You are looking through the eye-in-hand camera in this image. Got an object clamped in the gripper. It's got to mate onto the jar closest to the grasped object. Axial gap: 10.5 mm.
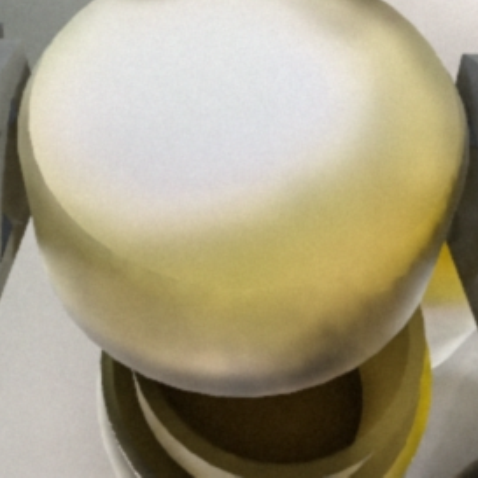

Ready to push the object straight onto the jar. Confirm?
No. Tilt the object's upper end 2° right and 8° to the near side, pivoting on its lower end. Move the object 5 mm right and 5 mm to the near side. Then push it straight on.
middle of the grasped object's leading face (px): (235, 211)
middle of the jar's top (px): (275, 322)
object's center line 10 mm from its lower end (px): (240, 136)
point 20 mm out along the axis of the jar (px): (301, 231)
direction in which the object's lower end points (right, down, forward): [-0.01, 0.64, 0.76]
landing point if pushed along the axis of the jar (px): (230, 259)
